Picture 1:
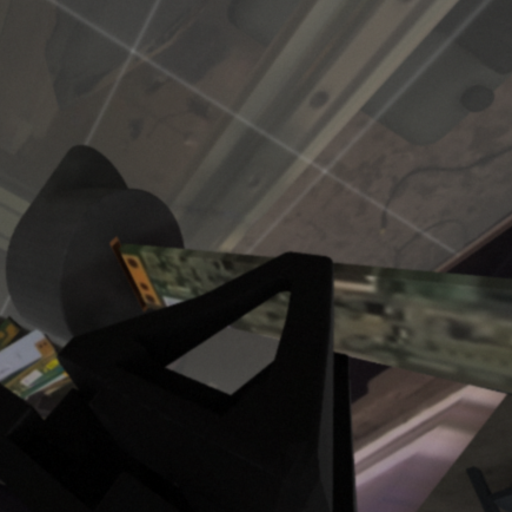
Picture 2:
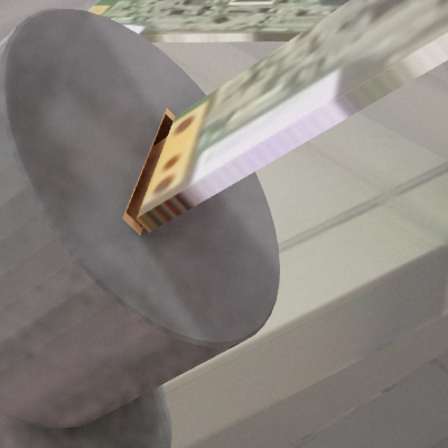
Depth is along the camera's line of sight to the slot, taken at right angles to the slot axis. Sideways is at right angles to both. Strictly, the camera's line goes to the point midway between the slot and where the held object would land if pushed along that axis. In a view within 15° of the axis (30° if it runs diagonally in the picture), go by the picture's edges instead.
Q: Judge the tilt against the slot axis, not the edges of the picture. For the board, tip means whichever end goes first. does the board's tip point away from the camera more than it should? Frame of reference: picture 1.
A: no

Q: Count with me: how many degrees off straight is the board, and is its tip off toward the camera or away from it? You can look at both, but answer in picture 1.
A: 2 degrees, toward the camera.

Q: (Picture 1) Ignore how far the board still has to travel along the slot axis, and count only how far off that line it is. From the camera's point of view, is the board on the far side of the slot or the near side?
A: The far side

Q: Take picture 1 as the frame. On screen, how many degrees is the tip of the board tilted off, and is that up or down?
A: 2°, down
